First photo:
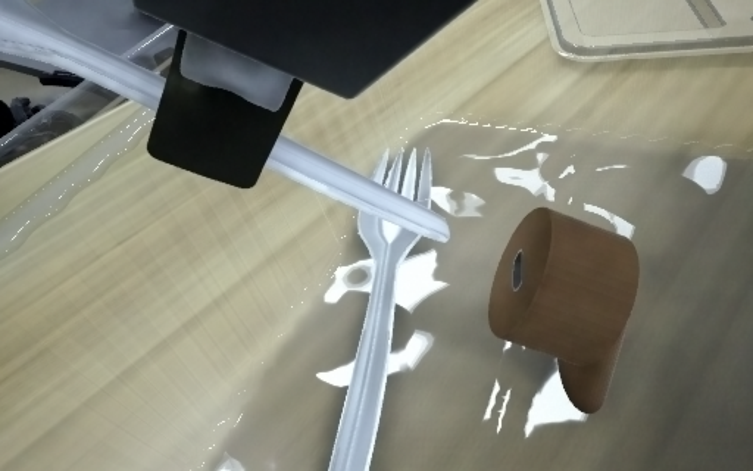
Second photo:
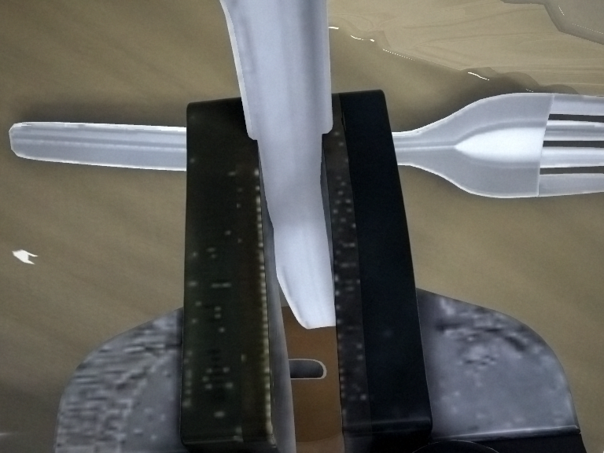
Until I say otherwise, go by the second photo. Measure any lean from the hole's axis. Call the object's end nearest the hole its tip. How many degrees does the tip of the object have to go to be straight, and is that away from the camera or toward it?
20°, toward the camera

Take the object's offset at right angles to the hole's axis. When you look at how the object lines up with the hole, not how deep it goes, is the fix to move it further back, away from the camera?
Yes

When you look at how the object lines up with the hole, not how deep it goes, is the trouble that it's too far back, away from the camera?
No

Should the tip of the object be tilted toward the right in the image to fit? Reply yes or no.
no

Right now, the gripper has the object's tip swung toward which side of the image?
Right

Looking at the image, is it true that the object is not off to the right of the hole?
No
